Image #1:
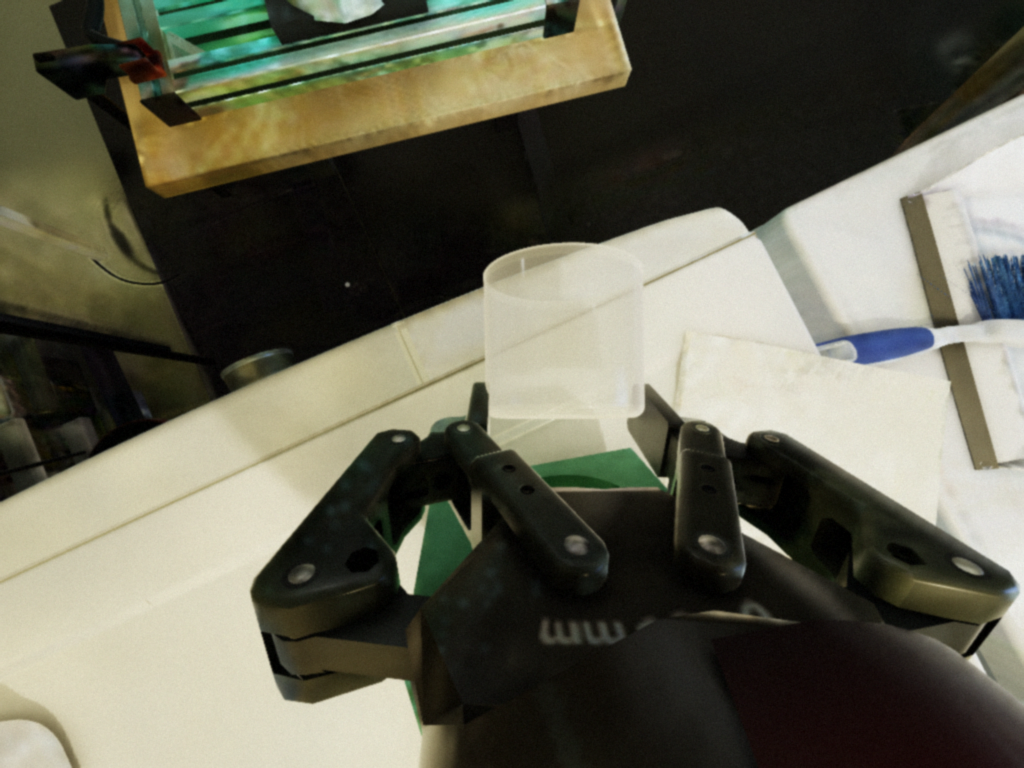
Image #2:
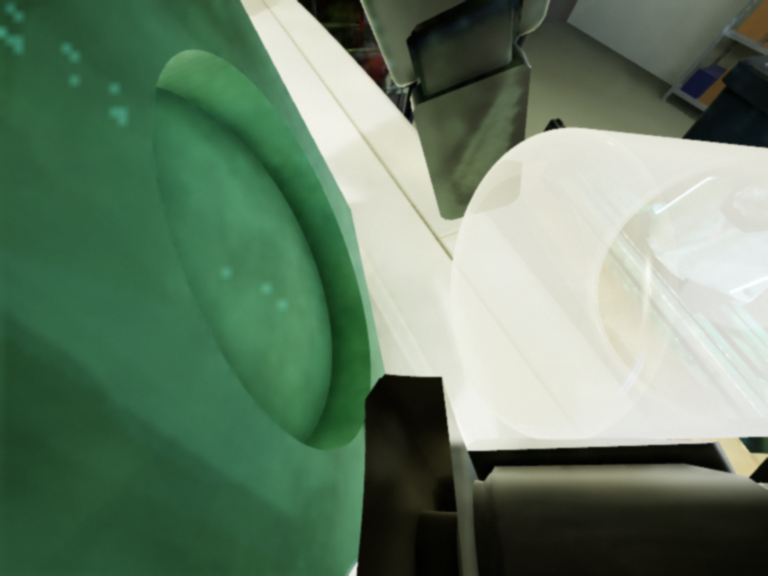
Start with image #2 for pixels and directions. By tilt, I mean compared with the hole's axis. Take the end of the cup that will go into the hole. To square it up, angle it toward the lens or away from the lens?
Away from the lens
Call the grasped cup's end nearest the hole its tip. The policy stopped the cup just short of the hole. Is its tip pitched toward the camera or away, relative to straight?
Its tip is pitched toward the camera.
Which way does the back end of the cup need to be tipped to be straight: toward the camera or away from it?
The back end needs to be tipped toward the camera.
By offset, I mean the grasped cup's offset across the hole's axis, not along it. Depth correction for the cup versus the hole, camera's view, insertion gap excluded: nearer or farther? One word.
nearer
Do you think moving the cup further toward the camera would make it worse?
No
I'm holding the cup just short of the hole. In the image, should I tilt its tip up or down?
Down
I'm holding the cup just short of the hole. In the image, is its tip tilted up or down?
Up
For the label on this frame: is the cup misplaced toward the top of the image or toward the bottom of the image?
Bottom
